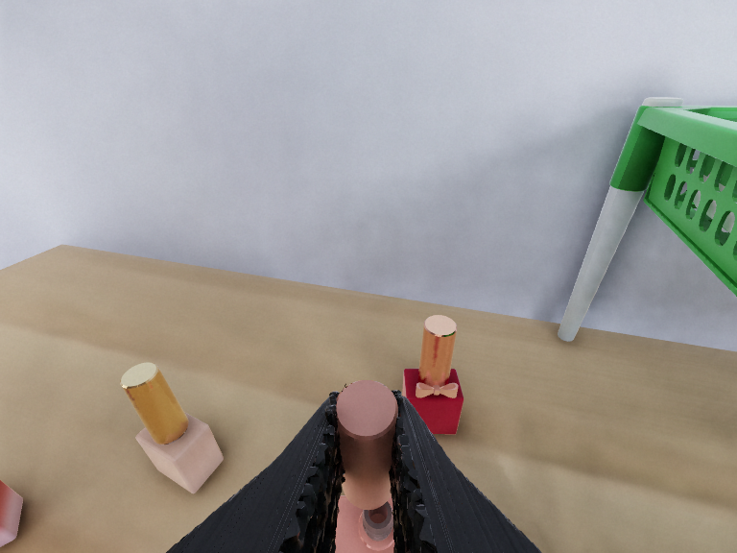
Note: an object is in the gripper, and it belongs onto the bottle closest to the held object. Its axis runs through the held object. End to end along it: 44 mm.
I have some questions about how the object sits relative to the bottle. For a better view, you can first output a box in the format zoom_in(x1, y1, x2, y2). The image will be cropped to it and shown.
zoom_in(280, 373, 460, 553)
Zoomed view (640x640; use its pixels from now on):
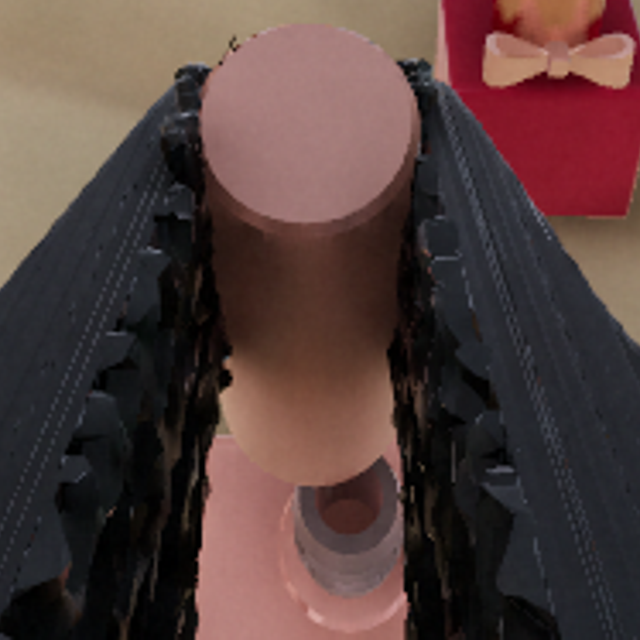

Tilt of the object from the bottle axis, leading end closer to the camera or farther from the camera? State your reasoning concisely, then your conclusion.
If it were straight, the object would be seen about 26° from end-on
It's seen about 19° from end-on
Its top leans 26 - 19 = 7° closer to the camera, so its leading end points farther from the camera
Answer: Farther

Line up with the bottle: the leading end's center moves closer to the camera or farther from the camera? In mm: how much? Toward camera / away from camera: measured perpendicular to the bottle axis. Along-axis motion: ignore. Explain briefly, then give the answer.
Leading end at (314, 373), bottle at (348, 495)
Gap along the axis ≈ 20.5 mm
Pushed straight on, it lands at (317, 477)
Its miss has a component of 17.9 px farther from the camera
Scale that way ≈ 11.5 px/mm
Offset = 17.9 / 11.5 = 1.6 mm
Answer: Closer, 1.6 mm

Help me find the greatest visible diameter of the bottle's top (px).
119 px

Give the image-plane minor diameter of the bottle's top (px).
102 px

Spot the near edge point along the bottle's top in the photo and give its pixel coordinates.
(350, 557)

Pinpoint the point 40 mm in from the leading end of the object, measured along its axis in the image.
(307, 147)

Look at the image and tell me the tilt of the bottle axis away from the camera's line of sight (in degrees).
21°

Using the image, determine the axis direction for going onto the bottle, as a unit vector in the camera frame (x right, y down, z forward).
[0.02, 0.85, 0.53]

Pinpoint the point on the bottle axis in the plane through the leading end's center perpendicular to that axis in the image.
(348, 391)
